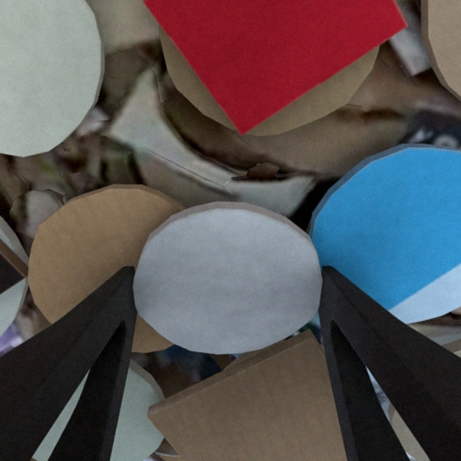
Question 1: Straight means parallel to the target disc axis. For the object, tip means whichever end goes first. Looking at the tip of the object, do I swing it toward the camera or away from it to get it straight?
Away
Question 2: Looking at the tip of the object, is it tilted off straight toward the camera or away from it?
Toward
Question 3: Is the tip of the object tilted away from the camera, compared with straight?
No
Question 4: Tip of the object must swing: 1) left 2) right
2
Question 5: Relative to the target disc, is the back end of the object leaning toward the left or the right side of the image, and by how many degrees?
Toward the right side, 2 degrees
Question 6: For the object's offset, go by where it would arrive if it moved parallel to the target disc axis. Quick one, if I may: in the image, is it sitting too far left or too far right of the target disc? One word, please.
right
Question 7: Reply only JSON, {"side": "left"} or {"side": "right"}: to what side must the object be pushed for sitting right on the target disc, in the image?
{"side": "left"}
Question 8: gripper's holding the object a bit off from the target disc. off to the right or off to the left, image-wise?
to the right
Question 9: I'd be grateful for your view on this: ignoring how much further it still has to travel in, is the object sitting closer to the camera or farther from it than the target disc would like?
closer
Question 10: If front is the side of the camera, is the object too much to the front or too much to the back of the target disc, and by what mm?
Too much to the front, 7 mm.
